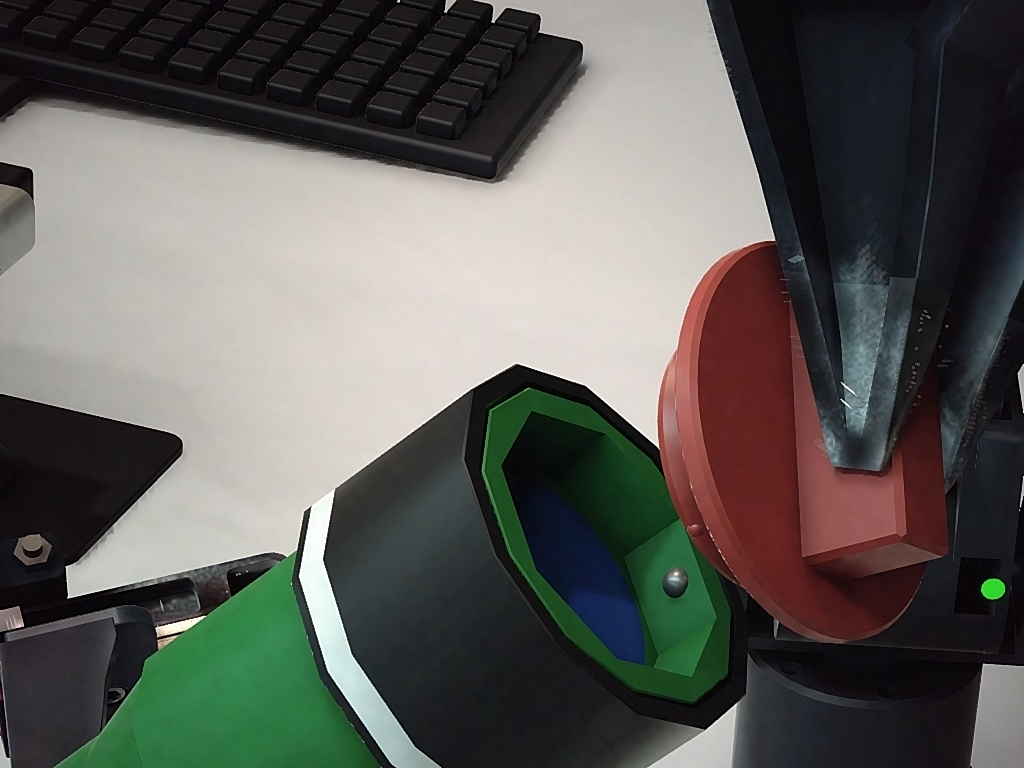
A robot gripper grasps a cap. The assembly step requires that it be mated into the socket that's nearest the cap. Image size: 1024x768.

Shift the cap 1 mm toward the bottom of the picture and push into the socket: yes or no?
No. That move goes the wrong way. Tilt the cap's tail end 16 deg toward the top of the picture and 10 deg to the far side, pivoting on its leading end. Move the cap 1 mm toward the top of the picture. Then push it straight in.
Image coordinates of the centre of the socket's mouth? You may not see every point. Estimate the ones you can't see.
(611, 543)
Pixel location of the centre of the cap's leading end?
(742, 459)
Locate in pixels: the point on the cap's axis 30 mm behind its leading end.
(913, 411)
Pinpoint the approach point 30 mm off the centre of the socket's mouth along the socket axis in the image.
(762, 439)
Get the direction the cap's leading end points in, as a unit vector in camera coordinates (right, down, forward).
[-0.76, 0.23, 0.61]
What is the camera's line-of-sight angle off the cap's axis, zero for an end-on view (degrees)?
55 deg
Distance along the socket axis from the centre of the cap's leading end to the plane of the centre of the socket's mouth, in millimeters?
26 mm
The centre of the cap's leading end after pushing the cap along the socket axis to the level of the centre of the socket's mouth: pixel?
(613, 547)
